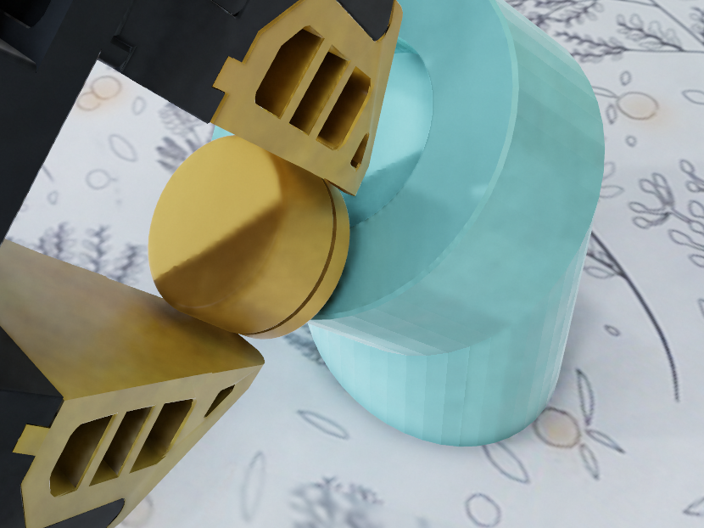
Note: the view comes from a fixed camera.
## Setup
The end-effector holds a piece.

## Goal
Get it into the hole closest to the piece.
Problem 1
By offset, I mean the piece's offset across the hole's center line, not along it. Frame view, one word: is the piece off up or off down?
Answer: down
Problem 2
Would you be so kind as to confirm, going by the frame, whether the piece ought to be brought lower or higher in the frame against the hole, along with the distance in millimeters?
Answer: Higher, 23 mm
